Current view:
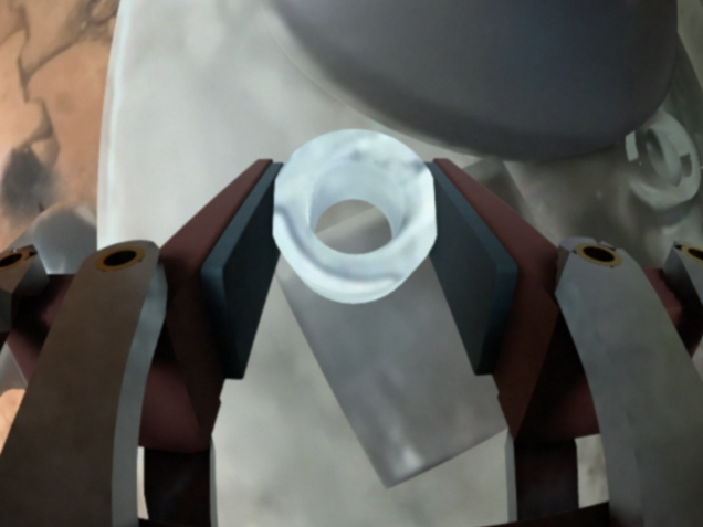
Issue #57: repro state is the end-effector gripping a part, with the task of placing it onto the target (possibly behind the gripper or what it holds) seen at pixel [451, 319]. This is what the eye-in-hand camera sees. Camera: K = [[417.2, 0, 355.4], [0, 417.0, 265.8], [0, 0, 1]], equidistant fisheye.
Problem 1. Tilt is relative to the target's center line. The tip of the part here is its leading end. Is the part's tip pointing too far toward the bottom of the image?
Yes

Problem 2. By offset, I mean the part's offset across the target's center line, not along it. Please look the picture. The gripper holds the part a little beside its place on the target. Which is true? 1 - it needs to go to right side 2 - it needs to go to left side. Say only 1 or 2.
1

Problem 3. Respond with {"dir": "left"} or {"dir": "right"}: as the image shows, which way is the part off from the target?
{"dir": "left"}

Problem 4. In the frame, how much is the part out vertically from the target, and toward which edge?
24 mm, toward the top edge
